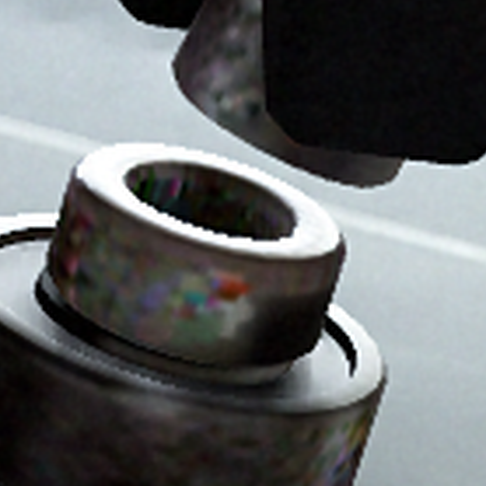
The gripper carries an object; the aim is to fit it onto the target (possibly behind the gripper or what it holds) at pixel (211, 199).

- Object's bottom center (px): (277, 131)

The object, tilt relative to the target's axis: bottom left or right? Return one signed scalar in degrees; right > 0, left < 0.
-10

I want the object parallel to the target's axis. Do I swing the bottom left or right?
Right

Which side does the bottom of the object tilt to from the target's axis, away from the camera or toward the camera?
Toward

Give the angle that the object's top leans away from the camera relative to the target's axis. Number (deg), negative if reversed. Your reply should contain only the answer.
5

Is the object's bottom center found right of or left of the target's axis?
Right

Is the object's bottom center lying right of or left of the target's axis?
Right
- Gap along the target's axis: 9 mm
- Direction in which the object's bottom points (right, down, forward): [-0.43, 0.88, 0.22]
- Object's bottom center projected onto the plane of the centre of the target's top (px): (237, 264)
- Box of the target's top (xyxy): [74, 139, 350, 262]

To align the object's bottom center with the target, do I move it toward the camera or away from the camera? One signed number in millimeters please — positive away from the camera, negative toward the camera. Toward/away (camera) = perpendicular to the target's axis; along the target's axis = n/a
10

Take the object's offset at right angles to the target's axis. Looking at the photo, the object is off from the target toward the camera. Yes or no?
Yes
